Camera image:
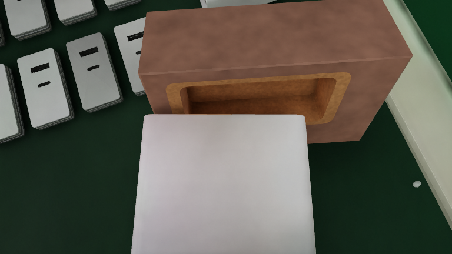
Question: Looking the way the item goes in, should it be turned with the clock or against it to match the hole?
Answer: Against it
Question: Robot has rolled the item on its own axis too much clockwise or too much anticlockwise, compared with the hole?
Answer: clockwise
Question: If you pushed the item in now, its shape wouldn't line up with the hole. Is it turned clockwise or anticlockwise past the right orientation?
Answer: It's turned clockwise past it.
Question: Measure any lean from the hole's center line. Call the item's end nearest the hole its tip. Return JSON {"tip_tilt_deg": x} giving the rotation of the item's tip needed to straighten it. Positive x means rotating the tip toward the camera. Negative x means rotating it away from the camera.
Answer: {"tip_tilt_deg": -15}
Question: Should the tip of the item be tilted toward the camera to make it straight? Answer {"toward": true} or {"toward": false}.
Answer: {"toward": false}
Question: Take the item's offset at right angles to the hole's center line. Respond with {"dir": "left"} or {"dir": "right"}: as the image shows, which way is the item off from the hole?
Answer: {"dir": "left"}
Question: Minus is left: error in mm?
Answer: -12 mm
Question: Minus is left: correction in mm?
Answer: 12 mm
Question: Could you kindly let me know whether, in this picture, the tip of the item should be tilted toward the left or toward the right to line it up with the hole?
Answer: The tip should be tilted toward the left.
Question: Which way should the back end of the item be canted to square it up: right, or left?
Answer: It should be canted right.
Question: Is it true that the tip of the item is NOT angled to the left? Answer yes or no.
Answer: yes
